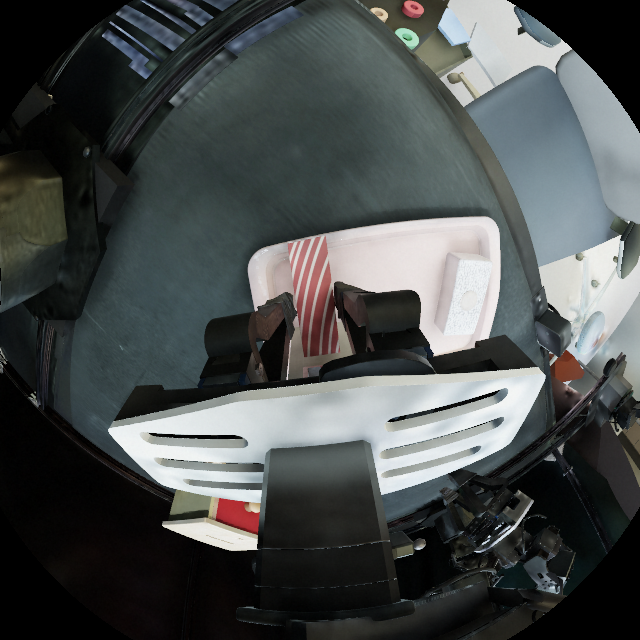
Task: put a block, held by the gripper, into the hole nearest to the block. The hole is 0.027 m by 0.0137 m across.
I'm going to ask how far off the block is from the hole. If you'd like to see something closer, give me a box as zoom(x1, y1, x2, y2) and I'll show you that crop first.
zoom(190, 230, 410, 450)
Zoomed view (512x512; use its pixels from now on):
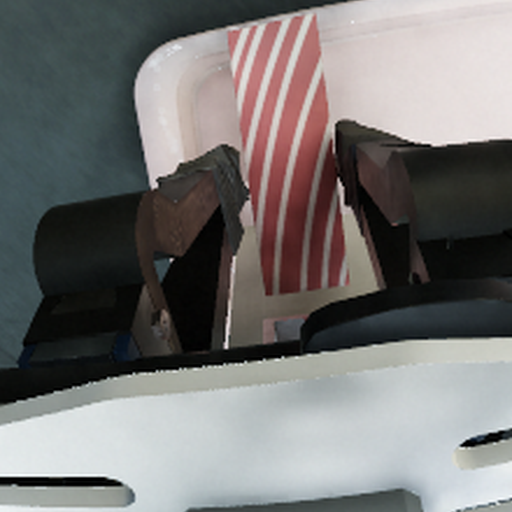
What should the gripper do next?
Swing the block's rear end 16.7° toward the camera, pivoting on its leading end. Move the block 2.3 mm right and 14.2 mm toward the camera. Then push it straight in.
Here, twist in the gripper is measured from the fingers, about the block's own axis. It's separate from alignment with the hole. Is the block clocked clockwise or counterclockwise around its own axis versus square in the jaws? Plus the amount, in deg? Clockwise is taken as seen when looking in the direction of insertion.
1.4° counterclockwise
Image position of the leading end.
[307, 285]
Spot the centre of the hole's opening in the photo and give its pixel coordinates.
[321, 331]
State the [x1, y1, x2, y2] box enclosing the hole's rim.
[273, 310, 372, 352]
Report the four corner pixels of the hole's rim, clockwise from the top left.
[273, 321], [365, 310], [372, 340], [274, 352]
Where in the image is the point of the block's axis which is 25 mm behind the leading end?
[295, 202]
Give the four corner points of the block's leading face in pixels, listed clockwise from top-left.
[267, 284], [346, 273], [350, 285], [265, 297]
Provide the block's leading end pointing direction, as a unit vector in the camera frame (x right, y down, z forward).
[0.14, 0.97, 0.20]
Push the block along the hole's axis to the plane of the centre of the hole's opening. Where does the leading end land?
[309, 301]
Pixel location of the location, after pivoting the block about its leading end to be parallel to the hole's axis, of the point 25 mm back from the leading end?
[297, 211]
